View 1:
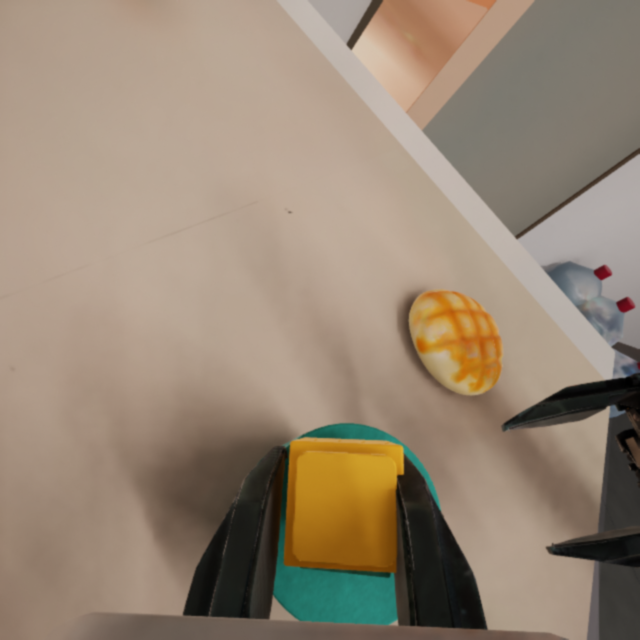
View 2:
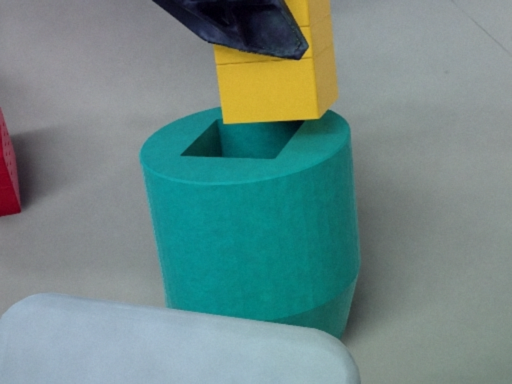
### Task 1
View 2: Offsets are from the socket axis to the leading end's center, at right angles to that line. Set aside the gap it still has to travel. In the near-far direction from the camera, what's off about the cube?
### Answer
It's too near the camera.
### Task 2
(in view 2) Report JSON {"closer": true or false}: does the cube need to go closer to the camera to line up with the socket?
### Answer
{"closer": false}
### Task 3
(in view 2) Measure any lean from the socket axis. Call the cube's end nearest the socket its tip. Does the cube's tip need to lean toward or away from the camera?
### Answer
It needs to lean away from the camera.
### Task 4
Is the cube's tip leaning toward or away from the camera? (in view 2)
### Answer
It's leaning toward the camera.
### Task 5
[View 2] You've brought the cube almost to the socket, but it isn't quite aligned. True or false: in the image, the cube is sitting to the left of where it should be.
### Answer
False
